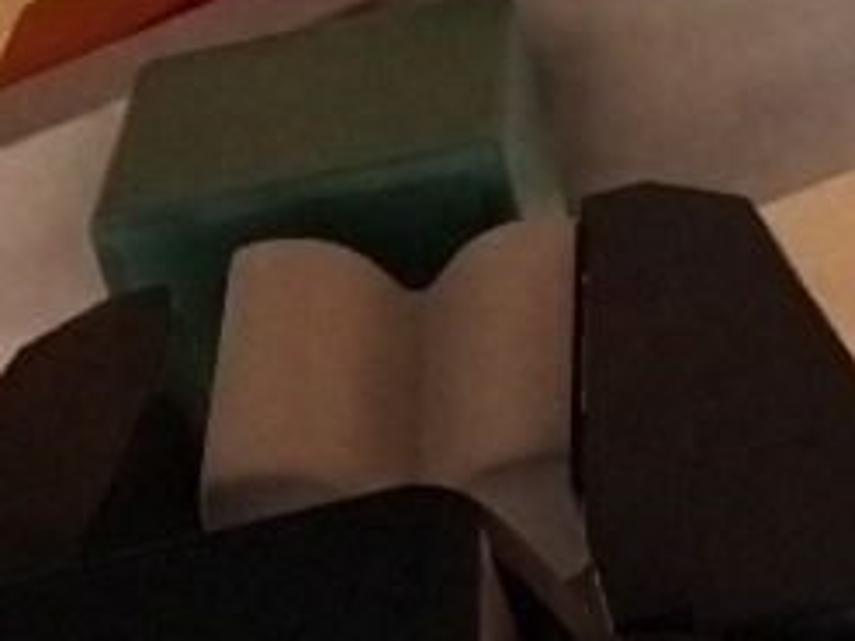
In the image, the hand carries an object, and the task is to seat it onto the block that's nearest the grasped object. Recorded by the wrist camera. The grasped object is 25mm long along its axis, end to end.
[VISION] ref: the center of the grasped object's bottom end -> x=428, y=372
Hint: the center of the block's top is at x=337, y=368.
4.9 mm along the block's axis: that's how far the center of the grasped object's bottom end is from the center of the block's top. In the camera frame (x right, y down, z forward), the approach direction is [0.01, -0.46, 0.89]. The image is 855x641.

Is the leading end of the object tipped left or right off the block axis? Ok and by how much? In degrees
left, 2°
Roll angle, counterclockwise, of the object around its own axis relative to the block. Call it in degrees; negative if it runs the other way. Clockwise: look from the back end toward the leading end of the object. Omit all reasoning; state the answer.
-8
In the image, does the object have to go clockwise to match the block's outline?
No.
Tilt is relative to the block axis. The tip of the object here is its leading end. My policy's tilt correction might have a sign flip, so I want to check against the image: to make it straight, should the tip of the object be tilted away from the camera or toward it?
The tip should be tilted away from the camera.
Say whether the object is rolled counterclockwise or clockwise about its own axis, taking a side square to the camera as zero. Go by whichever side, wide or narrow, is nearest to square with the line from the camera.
counterclockwise
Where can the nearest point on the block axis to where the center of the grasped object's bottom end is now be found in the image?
x=332, y=404
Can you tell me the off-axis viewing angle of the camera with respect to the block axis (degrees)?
31°
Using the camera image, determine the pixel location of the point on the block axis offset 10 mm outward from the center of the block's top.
x=326, y=445
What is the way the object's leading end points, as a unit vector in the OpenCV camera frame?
[-0.01, -0.55, 0.84]
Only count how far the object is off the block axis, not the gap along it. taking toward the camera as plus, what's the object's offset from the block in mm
+3 mm
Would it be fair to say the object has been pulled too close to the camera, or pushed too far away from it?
pulled
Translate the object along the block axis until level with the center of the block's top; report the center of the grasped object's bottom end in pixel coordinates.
x=431, y=336
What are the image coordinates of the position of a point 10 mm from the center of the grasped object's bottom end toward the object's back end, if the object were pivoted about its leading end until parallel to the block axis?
x=422, y=452
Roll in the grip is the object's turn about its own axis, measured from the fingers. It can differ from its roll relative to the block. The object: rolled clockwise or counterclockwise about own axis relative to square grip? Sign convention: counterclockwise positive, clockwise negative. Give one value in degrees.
-12
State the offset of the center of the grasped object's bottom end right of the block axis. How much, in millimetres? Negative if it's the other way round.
+6
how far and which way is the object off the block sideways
6 mm right
